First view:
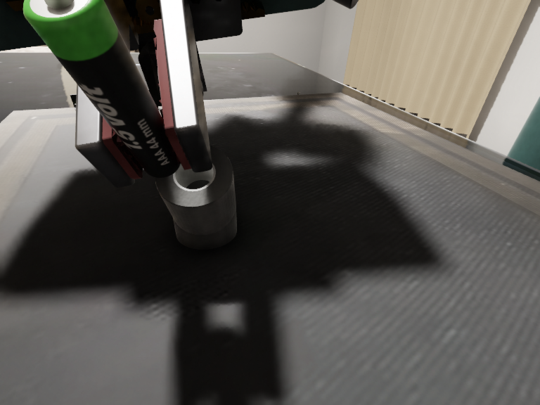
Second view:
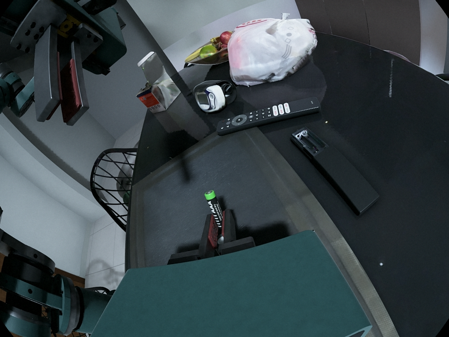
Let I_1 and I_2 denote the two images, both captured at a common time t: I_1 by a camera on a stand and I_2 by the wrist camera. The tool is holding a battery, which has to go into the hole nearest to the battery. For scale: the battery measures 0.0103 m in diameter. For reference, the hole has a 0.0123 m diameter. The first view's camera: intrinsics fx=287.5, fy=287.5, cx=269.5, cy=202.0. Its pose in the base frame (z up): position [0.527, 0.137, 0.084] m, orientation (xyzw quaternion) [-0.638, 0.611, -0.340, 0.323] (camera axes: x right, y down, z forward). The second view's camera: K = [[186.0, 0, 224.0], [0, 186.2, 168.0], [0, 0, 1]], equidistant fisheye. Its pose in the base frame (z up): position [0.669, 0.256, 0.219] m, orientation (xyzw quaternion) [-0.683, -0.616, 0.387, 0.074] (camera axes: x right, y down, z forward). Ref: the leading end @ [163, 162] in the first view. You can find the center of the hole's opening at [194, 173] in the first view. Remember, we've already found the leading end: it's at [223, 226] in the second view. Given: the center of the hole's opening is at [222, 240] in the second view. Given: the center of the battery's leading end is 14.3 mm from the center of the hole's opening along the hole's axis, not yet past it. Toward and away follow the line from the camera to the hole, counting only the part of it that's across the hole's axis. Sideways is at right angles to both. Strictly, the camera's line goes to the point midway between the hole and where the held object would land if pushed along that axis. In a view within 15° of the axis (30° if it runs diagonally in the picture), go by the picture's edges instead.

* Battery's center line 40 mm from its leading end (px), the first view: [74, 21]
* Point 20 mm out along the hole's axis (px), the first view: [181, 131]
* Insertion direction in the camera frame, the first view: [-0.06, 0.47, 0.88]
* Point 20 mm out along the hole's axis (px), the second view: [215, 227]
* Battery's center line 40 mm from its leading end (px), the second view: [210, 195]
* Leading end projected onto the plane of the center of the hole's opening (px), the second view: [228, 235]
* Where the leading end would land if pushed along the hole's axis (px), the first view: [174, 188]
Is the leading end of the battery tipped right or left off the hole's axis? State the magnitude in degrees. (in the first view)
Right, 4°
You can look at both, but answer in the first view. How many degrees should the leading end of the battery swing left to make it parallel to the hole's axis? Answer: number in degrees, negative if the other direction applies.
+4
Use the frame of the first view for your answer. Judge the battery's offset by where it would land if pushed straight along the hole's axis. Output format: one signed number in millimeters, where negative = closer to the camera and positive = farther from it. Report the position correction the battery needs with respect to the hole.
3.5
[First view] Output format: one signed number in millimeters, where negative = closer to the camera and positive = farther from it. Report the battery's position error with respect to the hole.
-3.5
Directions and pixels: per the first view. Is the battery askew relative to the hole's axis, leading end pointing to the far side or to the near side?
Far side
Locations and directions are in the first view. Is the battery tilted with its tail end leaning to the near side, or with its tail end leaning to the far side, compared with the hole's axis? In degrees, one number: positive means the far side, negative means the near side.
-4
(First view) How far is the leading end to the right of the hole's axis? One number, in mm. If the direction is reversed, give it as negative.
-7.5
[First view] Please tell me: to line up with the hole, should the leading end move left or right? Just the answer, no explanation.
Right
